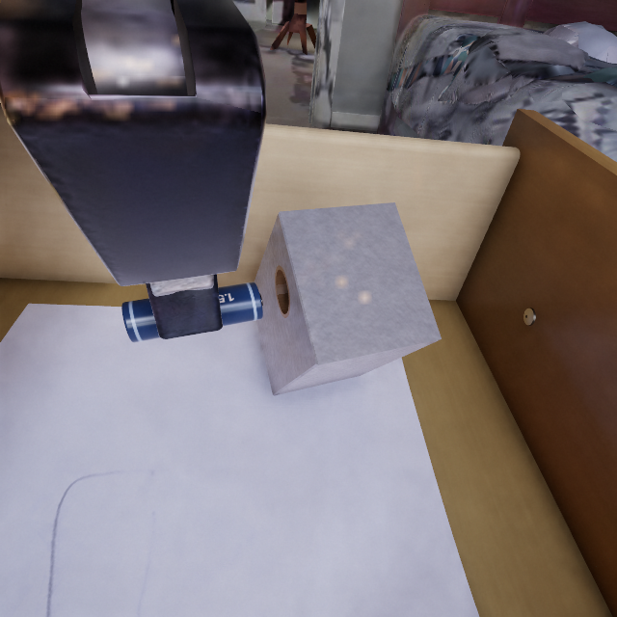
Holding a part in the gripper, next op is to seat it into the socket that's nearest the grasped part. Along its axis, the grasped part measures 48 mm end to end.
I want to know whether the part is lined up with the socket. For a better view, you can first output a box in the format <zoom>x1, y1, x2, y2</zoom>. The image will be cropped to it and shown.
<zoom>90, 160, 340, 410</zoom>
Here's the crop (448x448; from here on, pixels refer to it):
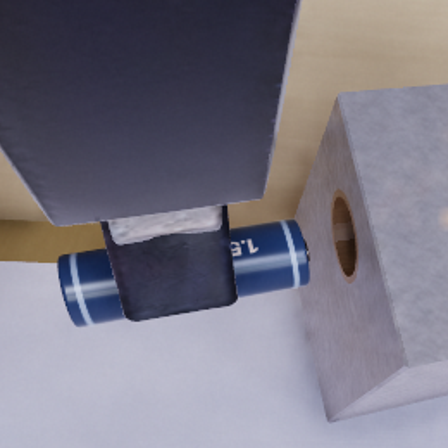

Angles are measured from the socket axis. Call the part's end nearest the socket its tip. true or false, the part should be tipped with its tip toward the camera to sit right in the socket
false
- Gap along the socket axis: 8.3 mm
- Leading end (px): (307, 252)
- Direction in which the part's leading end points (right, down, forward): [0.95, -0.18, 0.25]
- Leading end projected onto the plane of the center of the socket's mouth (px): (344, 246)
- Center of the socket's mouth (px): (343, 237)
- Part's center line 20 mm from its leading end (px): (212, 269)

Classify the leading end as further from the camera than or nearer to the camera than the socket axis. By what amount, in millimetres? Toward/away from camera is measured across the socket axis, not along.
0.6 mm further

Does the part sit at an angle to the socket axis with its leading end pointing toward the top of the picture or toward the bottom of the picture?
Up
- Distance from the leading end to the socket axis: 2.1 mm
